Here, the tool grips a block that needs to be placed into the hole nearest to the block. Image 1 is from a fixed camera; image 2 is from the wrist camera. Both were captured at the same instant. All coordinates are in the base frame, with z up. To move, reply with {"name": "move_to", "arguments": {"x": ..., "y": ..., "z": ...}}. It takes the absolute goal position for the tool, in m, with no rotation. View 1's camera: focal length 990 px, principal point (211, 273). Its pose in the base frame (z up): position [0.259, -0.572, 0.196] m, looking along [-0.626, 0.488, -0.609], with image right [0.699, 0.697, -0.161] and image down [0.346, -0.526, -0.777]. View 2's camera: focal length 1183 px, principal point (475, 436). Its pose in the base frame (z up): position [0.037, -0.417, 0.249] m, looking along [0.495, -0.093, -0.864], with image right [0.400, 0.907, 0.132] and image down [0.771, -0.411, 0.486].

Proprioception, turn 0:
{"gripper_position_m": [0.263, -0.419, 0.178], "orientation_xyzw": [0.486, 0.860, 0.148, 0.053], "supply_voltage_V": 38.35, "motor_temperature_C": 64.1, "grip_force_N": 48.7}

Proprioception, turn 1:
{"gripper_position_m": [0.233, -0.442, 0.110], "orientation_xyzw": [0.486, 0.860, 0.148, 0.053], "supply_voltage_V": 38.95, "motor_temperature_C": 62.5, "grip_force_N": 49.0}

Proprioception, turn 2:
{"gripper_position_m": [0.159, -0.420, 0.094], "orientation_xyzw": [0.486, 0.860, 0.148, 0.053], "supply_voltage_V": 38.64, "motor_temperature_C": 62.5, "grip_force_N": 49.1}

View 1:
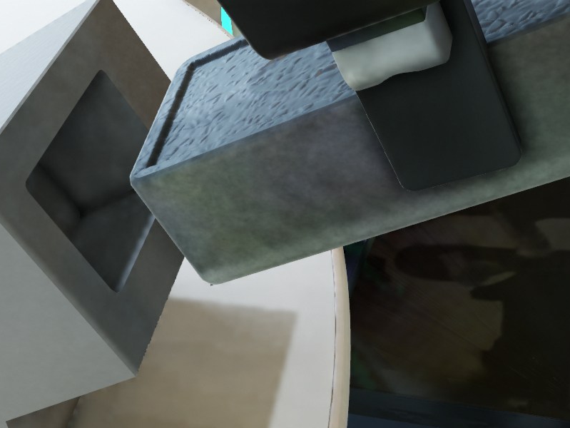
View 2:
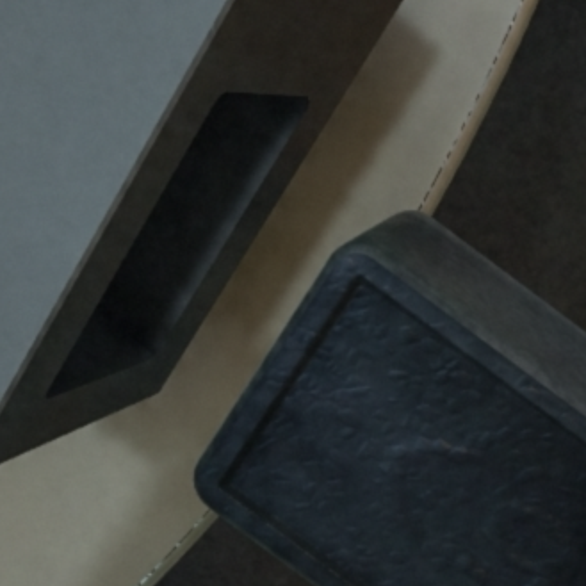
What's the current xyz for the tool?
[0.159, -0.420, 0.094]

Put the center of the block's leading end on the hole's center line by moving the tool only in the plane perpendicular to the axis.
{"name": "move_to", "arguments": {"x": 0.155, "y": -0.418, "z": 0.099}}
